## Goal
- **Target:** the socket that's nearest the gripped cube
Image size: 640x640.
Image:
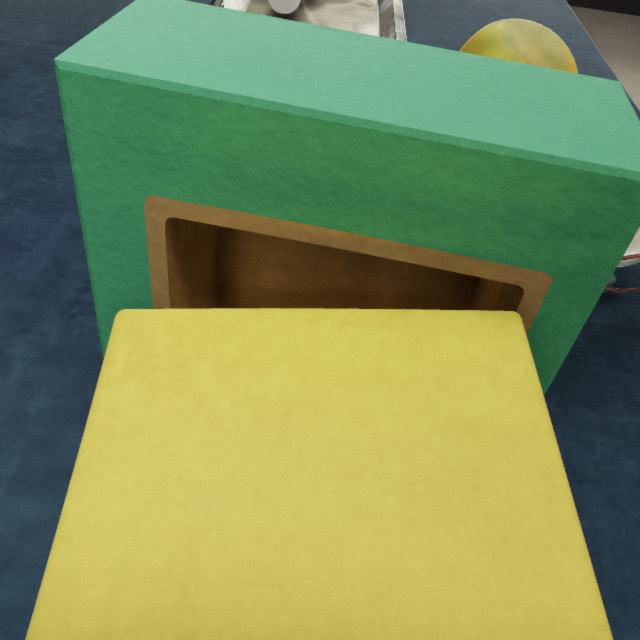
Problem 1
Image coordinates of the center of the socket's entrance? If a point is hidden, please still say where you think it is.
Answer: (321, 375)

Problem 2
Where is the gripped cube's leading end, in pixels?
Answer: (316, 419)

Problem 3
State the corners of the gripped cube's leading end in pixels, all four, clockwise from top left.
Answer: (115, 302), (521, 306), (450, 497), (178, 496)

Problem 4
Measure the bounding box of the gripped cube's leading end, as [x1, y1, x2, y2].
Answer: [115, 302, 521, 497]

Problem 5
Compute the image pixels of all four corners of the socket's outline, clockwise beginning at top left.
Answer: (164, 213), (528, 286), (434, 493), (177, 437)

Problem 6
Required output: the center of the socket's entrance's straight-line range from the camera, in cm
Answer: 14.4 cm

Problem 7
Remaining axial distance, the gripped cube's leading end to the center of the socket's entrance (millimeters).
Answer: 13.4 mm

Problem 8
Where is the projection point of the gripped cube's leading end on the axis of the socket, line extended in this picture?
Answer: (310, 420)

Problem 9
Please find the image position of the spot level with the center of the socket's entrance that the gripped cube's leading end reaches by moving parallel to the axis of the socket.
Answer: (326, 374)

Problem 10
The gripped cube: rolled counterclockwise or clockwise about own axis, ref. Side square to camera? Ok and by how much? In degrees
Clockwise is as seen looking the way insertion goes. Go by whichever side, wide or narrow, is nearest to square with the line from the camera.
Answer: Clockwise, 1 degree

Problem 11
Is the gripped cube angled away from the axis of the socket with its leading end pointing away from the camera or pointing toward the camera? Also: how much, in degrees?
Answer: Toward, 4 degrees

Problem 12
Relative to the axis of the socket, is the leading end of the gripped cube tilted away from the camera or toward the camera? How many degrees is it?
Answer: Toward, 4 degrees

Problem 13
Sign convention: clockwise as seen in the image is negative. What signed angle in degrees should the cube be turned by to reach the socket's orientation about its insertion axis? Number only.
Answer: -6

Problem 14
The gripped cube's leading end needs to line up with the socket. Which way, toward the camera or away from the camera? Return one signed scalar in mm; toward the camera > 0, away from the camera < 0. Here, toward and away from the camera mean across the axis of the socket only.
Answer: -0.8

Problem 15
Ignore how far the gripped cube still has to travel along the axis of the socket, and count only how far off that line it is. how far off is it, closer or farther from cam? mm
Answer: closer, 0.8 mm

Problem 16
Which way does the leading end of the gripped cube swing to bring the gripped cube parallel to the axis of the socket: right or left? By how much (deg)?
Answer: Right, 11 degrees
